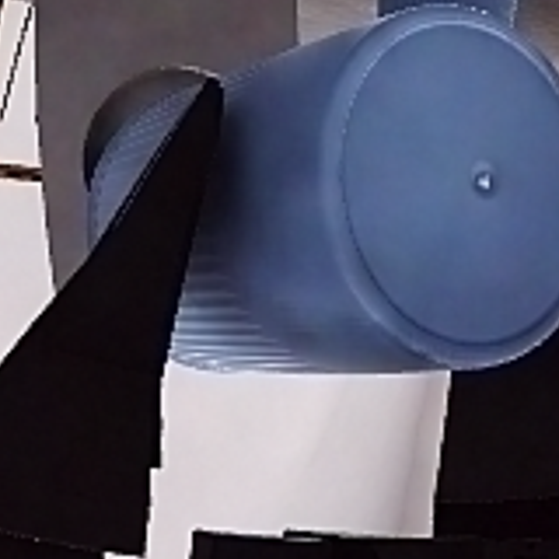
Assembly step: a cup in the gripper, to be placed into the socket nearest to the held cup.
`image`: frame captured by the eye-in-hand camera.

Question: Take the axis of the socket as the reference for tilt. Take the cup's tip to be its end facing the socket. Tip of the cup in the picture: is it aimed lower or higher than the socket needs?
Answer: lower
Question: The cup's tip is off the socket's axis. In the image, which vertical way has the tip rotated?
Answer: Down
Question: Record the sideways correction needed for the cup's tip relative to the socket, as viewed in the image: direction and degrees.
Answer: Right, 7°
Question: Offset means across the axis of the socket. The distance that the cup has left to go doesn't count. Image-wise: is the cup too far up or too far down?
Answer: Too far down
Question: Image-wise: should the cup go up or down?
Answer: Up
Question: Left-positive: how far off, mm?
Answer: 3.9 mm
